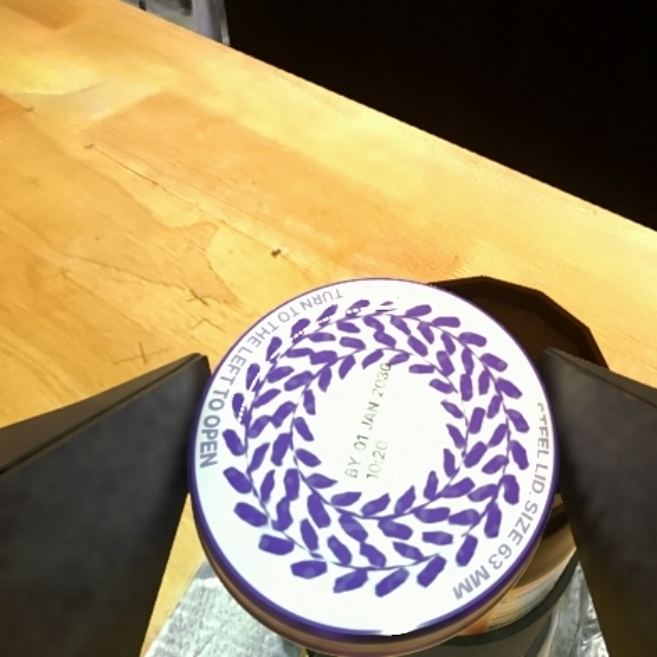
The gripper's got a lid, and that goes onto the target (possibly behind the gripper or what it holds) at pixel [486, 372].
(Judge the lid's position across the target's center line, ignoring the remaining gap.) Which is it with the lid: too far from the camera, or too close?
Too close to the camera, 26.6 mm.
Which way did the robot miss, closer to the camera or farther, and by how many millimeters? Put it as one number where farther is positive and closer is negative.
-26.6 mm
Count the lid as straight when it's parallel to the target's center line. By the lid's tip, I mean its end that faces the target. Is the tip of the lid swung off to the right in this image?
No.
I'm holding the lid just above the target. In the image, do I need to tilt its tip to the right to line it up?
Yes
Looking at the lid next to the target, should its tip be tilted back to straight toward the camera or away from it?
Its tip should be tilted back toward the camera.
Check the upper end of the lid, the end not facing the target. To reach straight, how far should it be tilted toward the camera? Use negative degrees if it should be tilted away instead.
-4°
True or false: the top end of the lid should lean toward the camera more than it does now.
False
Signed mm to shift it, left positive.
-20.1 mm
